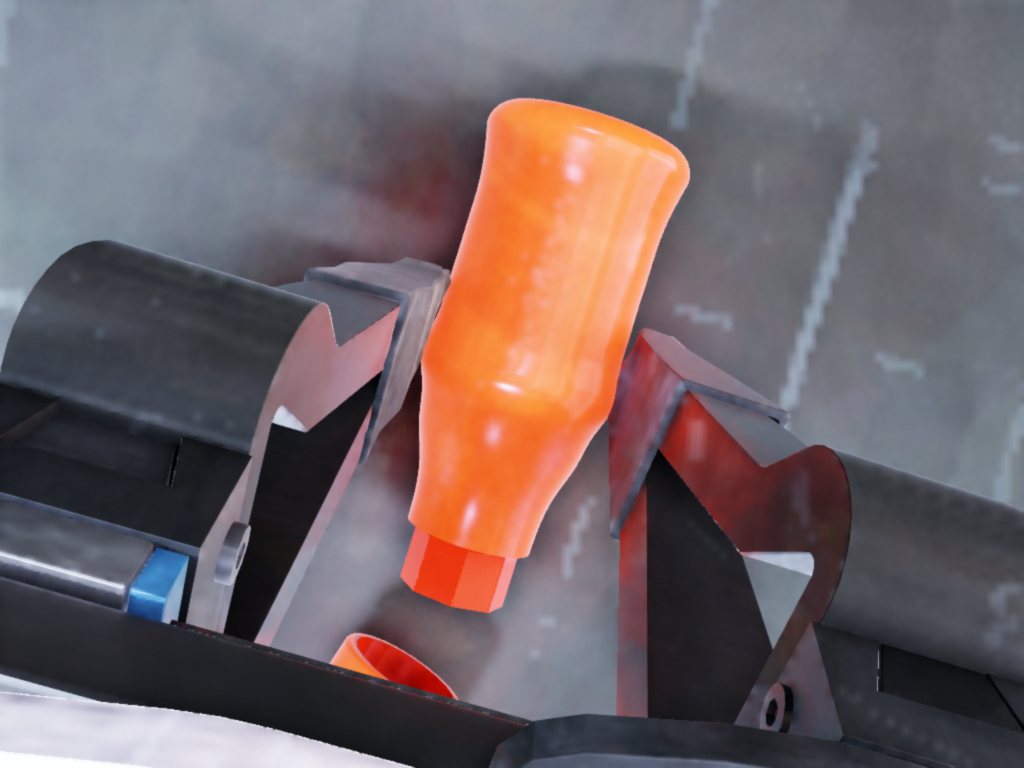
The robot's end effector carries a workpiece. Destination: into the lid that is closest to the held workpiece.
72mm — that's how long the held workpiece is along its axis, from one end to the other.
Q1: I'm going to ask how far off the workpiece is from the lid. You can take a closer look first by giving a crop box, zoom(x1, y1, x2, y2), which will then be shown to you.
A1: zoom(170, 238, 700, 768)
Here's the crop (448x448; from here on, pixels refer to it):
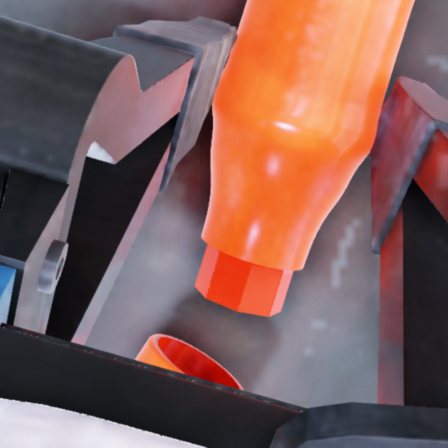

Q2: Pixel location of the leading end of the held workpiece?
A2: (237, 299)

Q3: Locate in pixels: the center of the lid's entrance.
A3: (199, 366)

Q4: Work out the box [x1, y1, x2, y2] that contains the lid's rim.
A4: [158, 337, 240, 397]

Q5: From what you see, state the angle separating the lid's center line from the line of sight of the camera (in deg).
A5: 75 degrees

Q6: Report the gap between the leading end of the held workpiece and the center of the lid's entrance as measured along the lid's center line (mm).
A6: 13.3 mm

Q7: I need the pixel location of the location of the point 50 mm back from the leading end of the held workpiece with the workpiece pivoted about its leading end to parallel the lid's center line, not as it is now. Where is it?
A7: (391, 62)

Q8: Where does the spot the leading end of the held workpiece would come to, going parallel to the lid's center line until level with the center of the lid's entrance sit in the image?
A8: (196, 362)

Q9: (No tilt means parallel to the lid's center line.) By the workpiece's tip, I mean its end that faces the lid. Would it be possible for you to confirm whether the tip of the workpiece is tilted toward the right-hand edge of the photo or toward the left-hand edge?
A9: It is tilted toward the right-hand edge.

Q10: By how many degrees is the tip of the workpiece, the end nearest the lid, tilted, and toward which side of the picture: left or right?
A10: 16° to the right

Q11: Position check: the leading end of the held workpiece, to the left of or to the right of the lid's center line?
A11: Left

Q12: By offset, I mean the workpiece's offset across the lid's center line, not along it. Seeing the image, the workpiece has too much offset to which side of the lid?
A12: The left

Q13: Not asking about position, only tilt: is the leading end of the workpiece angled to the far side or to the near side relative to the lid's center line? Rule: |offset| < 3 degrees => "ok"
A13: Far side

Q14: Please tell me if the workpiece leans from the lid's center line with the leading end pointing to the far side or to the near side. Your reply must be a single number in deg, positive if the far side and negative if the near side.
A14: 6
